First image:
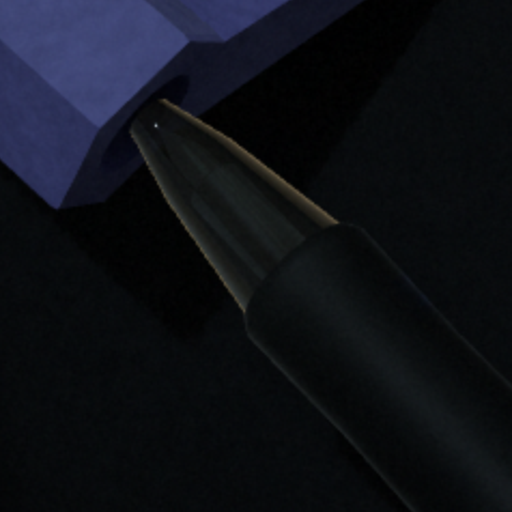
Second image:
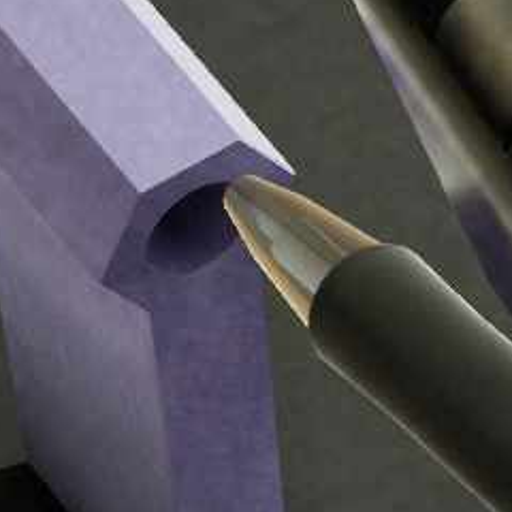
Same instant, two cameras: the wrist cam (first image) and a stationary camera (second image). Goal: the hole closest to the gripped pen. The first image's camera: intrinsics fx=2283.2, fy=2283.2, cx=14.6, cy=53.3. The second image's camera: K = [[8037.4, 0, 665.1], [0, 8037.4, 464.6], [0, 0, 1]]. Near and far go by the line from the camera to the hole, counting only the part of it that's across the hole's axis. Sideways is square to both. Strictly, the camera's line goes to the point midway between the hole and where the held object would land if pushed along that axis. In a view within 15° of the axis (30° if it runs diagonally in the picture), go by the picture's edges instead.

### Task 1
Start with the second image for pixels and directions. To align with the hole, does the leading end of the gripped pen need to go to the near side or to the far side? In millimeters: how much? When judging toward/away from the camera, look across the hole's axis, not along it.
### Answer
Far side, 1.5 mm
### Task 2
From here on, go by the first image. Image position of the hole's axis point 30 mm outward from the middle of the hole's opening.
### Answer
x=440, y=389
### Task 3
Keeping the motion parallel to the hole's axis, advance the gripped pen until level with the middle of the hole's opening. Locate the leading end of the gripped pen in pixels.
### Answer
x=138, y=108
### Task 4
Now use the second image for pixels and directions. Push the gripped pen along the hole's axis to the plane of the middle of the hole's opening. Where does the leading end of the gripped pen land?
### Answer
x=234, y=185
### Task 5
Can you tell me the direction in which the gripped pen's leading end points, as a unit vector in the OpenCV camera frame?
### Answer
[-0.60, -0.52, 0.60]
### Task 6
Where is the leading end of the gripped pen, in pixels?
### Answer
x=241, y=193
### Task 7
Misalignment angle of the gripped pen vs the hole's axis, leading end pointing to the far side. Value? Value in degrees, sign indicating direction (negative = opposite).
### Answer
7
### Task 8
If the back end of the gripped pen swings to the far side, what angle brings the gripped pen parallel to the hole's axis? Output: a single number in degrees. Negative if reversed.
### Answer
7
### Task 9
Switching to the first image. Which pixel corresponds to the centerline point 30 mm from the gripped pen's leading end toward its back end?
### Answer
x=425, y=403
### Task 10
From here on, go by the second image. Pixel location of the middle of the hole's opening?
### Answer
x=197, y=229
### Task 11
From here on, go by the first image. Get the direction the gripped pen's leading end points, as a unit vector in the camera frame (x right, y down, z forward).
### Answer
[-0.61, -0.65, 0.45]
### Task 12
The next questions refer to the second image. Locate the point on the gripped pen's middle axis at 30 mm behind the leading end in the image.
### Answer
x=455, y=380
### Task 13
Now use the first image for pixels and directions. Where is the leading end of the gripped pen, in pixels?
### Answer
x=148, y=117
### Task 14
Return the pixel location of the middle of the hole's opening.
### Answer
x=145, y=124
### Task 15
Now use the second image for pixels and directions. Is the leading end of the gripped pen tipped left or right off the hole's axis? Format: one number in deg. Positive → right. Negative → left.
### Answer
-6
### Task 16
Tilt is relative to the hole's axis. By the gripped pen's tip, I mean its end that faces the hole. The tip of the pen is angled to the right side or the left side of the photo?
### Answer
It is angled to the left side.
